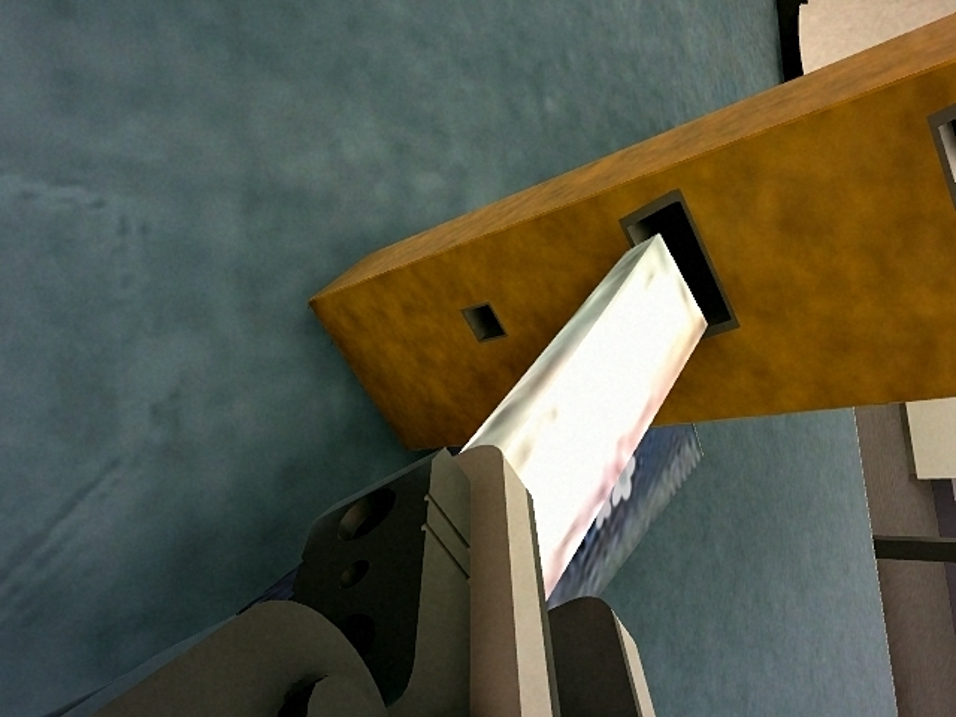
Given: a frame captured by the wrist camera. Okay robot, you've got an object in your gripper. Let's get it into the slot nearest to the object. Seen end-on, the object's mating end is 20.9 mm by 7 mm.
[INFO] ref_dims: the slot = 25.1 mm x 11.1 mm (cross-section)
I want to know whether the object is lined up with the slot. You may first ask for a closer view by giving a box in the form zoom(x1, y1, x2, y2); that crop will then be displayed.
zoom(360, 60, 860, 560)
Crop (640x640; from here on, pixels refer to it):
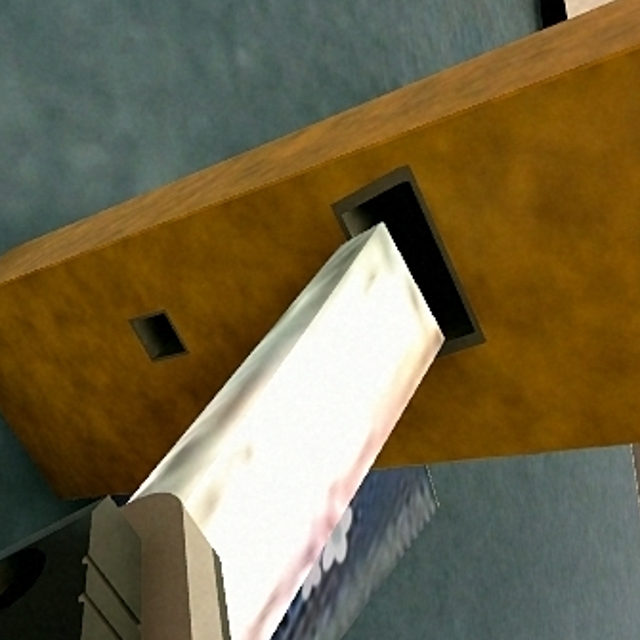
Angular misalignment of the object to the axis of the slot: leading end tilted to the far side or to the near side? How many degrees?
Near side, 8°
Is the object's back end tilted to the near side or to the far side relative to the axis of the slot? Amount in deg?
Far side, 8°
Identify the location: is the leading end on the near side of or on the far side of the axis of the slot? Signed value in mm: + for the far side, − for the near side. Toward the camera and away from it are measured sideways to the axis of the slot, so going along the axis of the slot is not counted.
-0.2
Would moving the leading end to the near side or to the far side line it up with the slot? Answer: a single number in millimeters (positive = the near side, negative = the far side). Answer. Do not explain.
-0.2
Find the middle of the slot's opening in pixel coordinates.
[407, 272]
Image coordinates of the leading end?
[393, 287]
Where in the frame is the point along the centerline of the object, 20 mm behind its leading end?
[329, 380]
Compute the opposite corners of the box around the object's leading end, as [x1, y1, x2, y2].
[345, 221, 441, 346]
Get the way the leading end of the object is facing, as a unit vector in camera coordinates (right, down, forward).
[0.54, -0.63, 0.55]
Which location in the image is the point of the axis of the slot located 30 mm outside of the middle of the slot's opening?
[324, 394]
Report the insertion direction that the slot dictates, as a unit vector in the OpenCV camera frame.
[0.51, -0.56, 0.65]
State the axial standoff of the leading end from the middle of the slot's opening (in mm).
5.1 mm
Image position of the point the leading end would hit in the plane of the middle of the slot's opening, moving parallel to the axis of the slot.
[406, 269]
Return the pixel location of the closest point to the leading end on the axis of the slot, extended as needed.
[395, 290]
